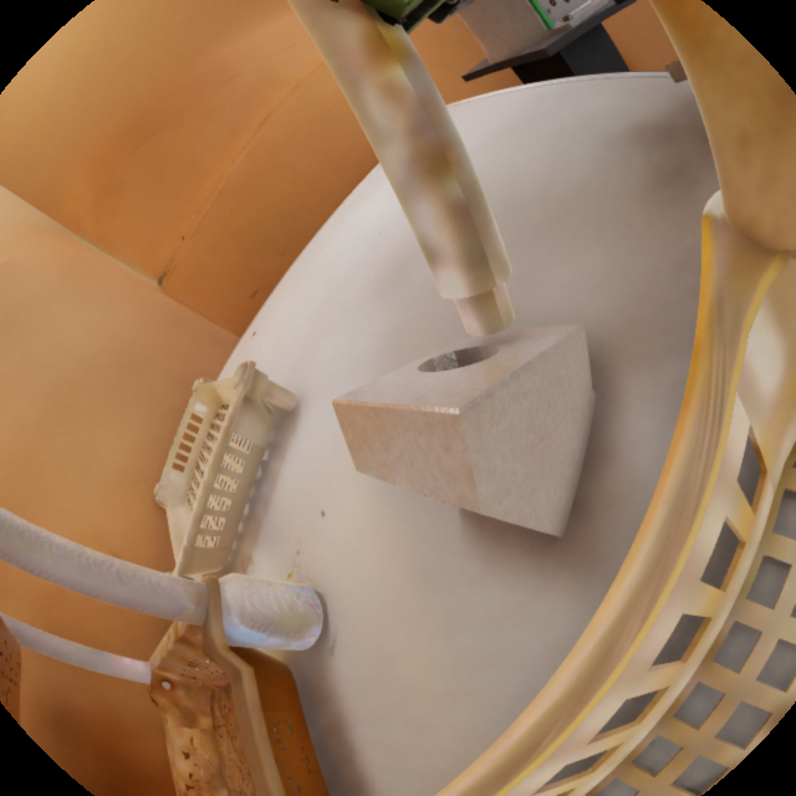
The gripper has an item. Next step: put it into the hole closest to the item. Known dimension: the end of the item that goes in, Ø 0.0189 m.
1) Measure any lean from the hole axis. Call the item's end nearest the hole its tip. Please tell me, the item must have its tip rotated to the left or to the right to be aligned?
To the left.
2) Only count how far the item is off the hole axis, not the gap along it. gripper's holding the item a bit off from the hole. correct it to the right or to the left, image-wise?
to the left
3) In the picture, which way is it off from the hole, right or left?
right
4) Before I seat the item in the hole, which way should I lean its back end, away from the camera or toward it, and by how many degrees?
Away from the camera, by 16.7 degrees.
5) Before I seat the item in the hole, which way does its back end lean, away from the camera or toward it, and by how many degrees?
Toward the camera, by 16.7 degrees.
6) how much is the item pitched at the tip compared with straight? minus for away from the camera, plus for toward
-16.7°
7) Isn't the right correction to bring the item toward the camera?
Yes
